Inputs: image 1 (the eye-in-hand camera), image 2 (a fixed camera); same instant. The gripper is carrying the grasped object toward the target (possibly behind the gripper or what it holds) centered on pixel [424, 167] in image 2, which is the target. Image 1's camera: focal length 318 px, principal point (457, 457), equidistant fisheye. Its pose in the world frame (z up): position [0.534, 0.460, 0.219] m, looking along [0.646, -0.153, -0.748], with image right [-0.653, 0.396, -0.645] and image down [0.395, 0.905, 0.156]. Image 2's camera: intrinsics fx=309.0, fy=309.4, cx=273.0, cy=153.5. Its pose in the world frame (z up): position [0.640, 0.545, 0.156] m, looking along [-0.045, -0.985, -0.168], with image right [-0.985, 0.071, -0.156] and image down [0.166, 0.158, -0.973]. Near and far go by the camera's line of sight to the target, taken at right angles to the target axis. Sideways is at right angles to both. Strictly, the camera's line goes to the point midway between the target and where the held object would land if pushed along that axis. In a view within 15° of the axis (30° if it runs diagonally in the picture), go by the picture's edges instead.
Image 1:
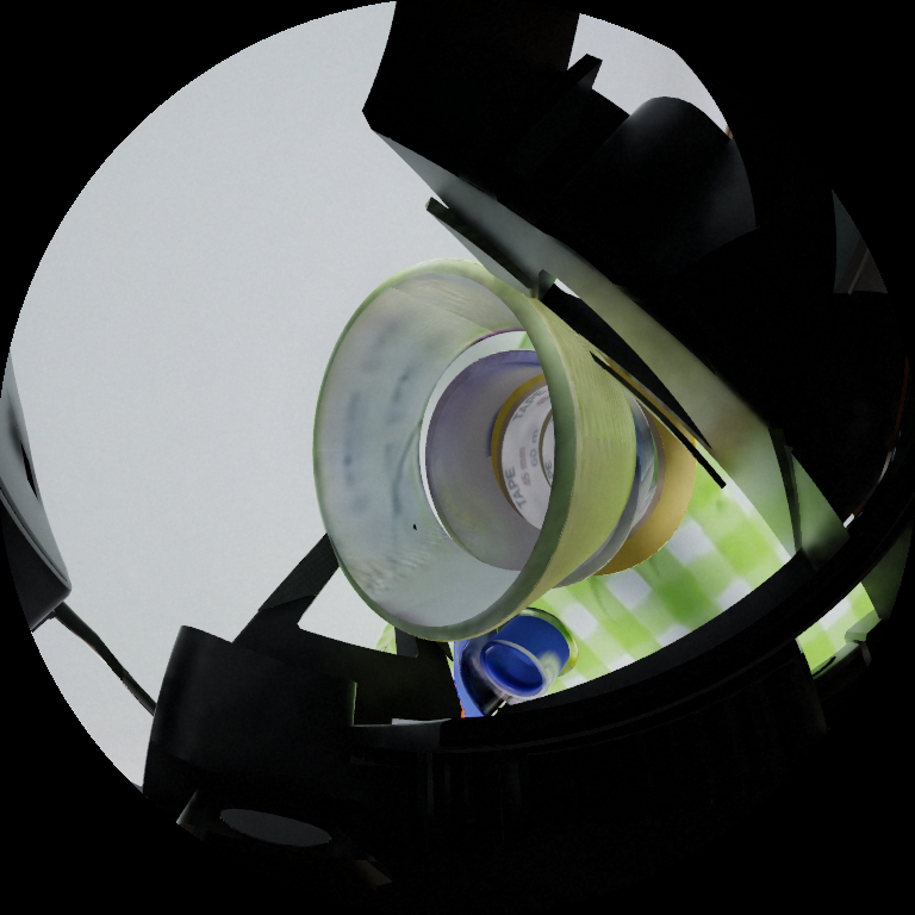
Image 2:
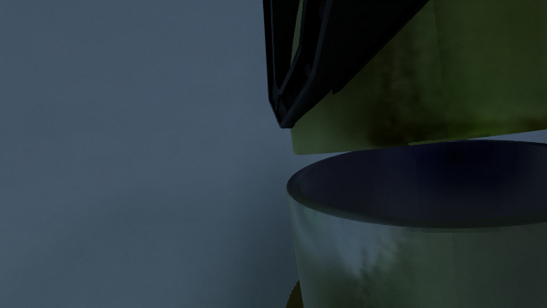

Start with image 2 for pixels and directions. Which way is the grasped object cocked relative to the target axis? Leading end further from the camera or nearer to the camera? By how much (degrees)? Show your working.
If it were straight, the grasped object would be seen about 80° from end-on
It's seen about 88° from end-on
Its rear end leans 88 - 80 = 8° further from the camera, so its leading end points nearer to the camera
Answer: nearer, 8°

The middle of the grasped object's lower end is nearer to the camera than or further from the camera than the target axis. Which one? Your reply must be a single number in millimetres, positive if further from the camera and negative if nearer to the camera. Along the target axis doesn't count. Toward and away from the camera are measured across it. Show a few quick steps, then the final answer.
Image 2: leading end at (421, 138), target at (424, 167)
Image 1: leading end at (500, 450), target at (512, 477)
Let g be the gap along the axis, d the offset away from image 2's camera, and s the offset to the right in image 2
s ≈ -0.2 mm
In image 2 it looks 9.4 mm out along the axis: 0.97 g + 0.26 d = 9.4
In image 1 it looks -9.0 mm across the axis (down is positive): -0.9 d + 0.44 s = -9.0
Solving: g = 7.0 mm, d = 9.9 mm
Answer: 9.9

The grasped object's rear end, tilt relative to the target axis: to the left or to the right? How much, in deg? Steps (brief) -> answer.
Leading end at (421, 138)
30 mm back along its center line: (410, 45)
If it were straight, that would be at (414, 42)
The difference has a component of 3.8 px to the left
At about 3.55 px/mm, that's 3.8 / 3.55 = 1.1 mm
Its rear end leans asin(1.1 / 30) = 2° that way, so its leading end points to the right
Answer: left, 2°
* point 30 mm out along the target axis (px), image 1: (454, 500)
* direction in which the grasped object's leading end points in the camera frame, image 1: [0.67, -0.01, 0.74]
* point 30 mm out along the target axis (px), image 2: (417, 64)
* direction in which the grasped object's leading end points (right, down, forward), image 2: [0.13, 0.99, 0.02]
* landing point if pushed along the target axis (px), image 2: (423, 159)
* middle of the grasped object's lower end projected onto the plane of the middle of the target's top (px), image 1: (512, 447)
